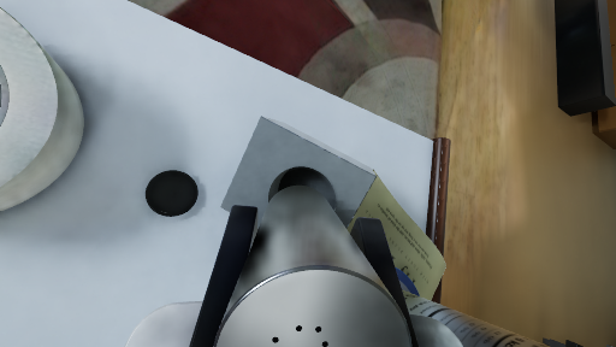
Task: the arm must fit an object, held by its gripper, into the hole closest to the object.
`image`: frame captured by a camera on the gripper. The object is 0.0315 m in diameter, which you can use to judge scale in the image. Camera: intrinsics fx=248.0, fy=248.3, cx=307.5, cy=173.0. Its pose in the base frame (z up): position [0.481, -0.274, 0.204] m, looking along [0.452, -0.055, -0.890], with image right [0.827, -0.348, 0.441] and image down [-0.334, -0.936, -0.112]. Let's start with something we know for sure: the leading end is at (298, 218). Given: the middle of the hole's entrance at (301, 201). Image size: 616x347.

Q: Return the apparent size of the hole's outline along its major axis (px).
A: 70 px
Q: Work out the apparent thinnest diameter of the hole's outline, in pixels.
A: 66 px
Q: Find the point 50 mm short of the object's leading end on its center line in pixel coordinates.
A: (304, 273)
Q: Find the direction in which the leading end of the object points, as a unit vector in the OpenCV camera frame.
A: [-0.07, -0.11, 0.99]
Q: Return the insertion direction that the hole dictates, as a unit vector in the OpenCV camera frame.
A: [0.18, -0.12, 0.98]
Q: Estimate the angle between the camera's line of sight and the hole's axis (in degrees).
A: 17.8°
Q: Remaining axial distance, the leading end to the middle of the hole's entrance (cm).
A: 0.74 cm
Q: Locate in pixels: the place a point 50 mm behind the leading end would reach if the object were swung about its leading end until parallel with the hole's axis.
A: (259, 274)
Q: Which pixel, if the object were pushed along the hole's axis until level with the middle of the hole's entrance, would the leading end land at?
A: (301, 214)
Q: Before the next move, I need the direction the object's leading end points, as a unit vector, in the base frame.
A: [0.43, 0.07, -0.90]
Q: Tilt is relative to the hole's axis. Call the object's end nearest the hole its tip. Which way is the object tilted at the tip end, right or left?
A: Left
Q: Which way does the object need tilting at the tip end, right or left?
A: Right
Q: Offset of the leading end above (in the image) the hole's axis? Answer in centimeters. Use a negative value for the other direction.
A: -0.66
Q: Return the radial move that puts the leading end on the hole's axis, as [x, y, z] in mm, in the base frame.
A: [1.7, 6.3, 1.3]
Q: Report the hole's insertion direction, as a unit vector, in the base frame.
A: [0.63, 0.00, -0.78]
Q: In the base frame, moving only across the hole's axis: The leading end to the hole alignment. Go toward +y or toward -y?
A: +y
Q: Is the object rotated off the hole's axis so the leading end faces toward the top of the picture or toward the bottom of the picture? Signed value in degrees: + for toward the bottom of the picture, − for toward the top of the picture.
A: 0.9
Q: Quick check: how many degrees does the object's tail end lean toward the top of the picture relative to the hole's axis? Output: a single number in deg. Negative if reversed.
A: 0.9
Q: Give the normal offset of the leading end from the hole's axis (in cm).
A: 0.66 cm
